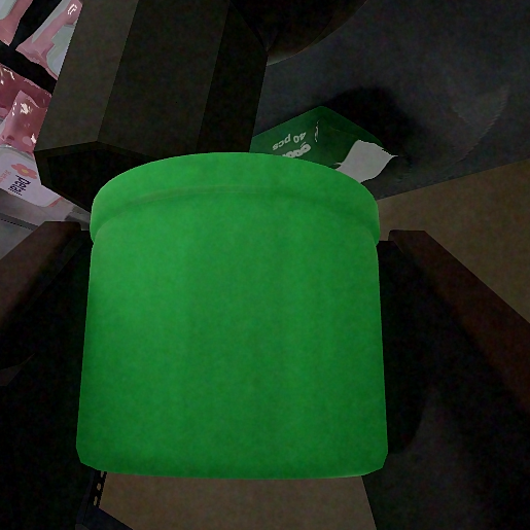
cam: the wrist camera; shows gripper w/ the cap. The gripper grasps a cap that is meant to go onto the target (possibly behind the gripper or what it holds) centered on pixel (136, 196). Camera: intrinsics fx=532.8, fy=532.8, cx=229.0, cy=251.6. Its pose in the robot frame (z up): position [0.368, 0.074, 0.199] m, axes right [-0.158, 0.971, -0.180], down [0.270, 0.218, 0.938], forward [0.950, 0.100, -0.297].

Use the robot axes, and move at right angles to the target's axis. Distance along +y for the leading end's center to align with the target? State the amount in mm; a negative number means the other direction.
-11.5

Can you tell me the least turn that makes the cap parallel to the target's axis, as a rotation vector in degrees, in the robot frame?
[9, 3, 0]

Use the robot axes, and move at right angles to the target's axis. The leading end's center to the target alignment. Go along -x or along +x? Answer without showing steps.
+x

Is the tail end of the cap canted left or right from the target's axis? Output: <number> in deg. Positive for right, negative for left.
+9.1

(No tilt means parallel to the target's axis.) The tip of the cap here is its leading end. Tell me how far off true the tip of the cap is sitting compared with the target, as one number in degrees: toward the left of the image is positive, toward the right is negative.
9.1°

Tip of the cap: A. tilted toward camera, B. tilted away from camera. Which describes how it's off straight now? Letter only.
B

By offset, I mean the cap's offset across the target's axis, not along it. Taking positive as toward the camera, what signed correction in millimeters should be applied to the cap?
-6.3 mm

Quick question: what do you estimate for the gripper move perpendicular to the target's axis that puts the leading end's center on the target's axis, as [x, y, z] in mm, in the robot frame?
[6.3, -11.5, 0.0]
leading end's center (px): (234, 220)
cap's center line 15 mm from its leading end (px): (232, 359)
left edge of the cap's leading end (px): (92, 209)
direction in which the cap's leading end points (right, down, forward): [0.02, -0.95, 0.33]
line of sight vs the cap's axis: 67.6°
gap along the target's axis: 2.5 mm
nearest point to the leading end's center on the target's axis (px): (131, 215)
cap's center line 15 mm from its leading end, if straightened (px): (208, 357)
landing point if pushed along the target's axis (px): (238, 199)
